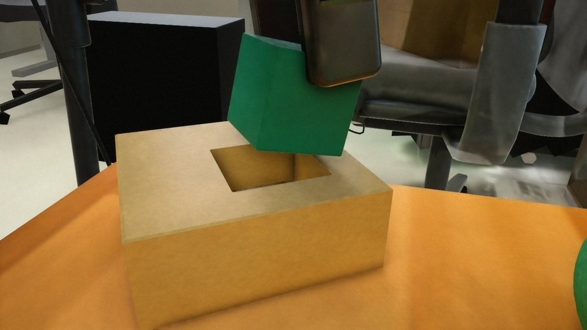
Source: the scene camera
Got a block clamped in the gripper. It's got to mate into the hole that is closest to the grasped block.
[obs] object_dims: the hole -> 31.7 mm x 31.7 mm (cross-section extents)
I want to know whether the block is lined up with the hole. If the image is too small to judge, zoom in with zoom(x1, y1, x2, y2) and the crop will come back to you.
zoom(170, 0, 470, 300)
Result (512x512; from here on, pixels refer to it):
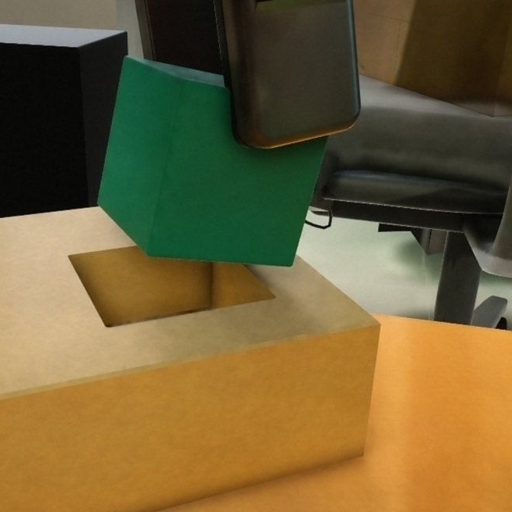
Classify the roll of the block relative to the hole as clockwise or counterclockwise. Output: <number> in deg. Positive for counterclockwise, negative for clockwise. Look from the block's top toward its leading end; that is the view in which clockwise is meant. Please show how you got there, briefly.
Across its leading end, its midline runs from [119, 229] to [256, 241]
Matched to the hole, that would run from [117, 227] to [257, 242]
So it's rolled about 3° counterclockwise
Final answer: +3
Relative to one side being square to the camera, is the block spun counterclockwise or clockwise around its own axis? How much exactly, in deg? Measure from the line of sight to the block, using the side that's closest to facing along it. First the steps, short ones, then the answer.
Across its leading end, its midline runs from [119, 229] to [256, 241]
Square to the camera, that would run from [116, 218] to [265, 252]
So it's rolled about 27° counterclockwise
Final answer: 27° counterclockwise
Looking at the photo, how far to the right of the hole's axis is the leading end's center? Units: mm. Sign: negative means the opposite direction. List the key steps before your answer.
Leading end at [191, 235], hole at [166, 275]
Gap along the axis ≈ 7.2 mm
Pushed straight in, it lands at [190, 269]
Its miss has a component of 24.7 px right
Scale that way ≈ 5.18 px/mm
Offset = 24.7 / 5.18 = 4.8 mm
Final answer: +4.8
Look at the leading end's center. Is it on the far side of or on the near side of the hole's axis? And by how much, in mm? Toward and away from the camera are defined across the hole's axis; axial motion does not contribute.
2.5 mm to the far side
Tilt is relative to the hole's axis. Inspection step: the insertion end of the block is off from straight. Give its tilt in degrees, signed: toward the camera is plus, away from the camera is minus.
6°
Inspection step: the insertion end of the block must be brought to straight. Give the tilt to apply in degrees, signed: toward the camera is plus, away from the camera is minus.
-6°
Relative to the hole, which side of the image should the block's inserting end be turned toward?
Right
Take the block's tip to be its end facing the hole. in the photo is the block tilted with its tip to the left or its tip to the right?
left
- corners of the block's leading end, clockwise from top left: [95, 204], [224, 218], [293, 268], [146, 257]
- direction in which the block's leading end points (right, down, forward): [-0.22, 0.92, 0.32]
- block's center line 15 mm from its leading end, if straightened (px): [191, 159]
